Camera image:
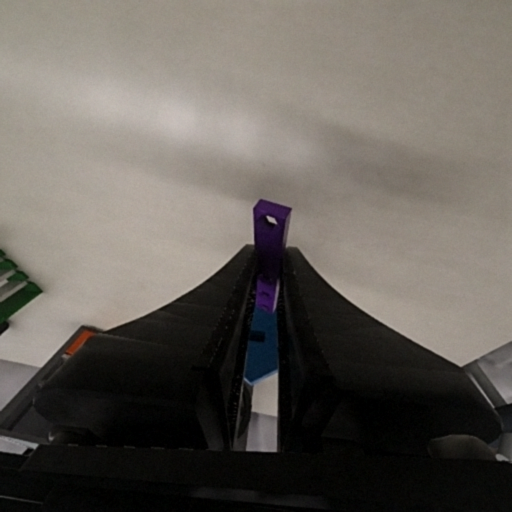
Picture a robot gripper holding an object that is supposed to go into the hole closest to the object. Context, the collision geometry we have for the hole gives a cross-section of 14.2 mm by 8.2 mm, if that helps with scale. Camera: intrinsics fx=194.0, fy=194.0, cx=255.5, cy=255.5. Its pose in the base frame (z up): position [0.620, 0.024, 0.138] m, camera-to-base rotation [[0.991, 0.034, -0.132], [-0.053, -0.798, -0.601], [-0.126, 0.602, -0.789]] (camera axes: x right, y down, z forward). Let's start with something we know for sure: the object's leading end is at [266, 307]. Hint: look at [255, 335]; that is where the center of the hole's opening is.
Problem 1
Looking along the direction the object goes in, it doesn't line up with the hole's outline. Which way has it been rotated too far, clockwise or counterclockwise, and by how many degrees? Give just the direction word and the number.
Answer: clockwise 20

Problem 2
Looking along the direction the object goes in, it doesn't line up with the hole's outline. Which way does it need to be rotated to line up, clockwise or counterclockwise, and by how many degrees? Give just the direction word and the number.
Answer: counterclockwise 20

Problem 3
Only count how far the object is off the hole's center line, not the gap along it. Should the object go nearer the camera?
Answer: Yes

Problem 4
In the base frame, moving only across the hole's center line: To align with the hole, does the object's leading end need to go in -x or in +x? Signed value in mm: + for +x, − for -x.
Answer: -7.3

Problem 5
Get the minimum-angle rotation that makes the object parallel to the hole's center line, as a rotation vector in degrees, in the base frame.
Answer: [-2, 0, 1]

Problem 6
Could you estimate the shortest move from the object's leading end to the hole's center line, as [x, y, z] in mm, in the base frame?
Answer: [-7.3, -2.1, 9.8]

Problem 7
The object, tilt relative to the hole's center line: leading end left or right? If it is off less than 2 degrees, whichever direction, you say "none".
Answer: none

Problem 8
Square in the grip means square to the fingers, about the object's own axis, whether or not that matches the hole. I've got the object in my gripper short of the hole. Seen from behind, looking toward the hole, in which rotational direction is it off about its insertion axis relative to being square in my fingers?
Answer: Clockwise

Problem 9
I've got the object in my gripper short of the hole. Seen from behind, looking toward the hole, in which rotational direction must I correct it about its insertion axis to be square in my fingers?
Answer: Counter-clockwise

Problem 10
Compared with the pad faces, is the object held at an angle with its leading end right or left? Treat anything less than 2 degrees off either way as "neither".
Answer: neither

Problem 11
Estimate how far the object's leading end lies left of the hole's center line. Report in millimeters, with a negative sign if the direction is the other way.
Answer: -8.6

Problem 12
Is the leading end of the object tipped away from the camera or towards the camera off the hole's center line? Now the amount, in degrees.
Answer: 2 degrees away

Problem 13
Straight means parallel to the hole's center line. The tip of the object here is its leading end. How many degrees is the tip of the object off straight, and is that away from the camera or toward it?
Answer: 2°, away from the camera
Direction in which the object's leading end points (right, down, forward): [0.02, 0.60, 0.80]

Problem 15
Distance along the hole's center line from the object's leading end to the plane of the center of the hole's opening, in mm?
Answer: Can't tell exactly at this size: roughly 22 to 40 mm. A closer look would help.
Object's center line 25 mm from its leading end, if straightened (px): [266, 289]
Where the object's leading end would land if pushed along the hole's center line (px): [265, 324]
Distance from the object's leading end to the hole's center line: 12.3 mm
